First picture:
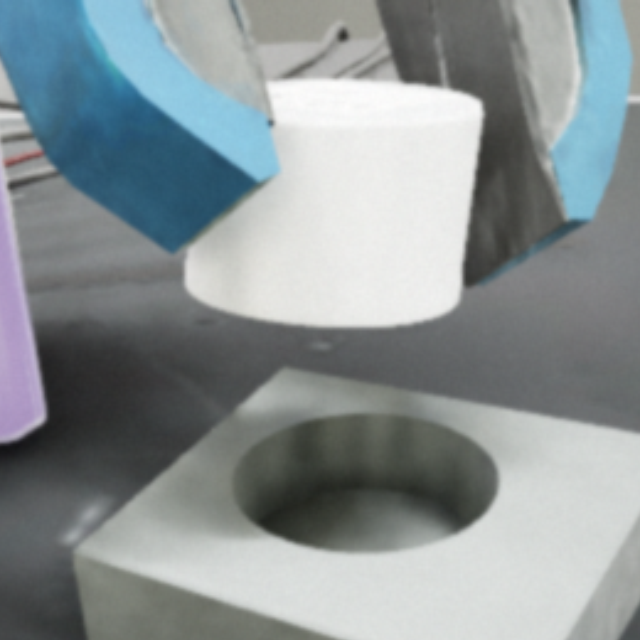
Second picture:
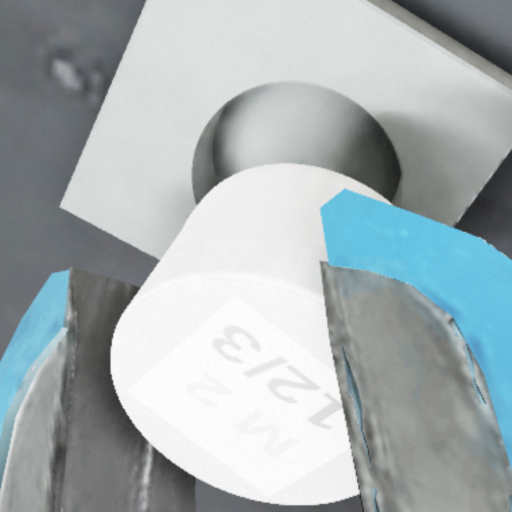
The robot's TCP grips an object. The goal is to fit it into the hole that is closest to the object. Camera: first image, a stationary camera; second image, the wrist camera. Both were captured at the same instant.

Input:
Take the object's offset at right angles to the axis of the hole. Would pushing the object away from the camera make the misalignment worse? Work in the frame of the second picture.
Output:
Yes
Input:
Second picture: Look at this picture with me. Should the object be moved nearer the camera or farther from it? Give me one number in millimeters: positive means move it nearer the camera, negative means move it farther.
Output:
+1 mm
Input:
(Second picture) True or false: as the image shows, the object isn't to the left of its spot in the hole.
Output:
True
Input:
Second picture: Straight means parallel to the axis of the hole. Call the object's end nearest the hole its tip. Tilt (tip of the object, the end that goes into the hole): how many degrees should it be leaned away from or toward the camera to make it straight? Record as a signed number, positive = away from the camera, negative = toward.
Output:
8°
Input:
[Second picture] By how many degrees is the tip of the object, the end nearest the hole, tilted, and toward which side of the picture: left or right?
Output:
4° to the right
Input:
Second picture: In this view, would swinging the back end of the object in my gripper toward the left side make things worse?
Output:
Yes
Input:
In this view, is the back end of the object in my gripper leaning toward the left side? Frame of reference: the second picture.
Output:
Yes
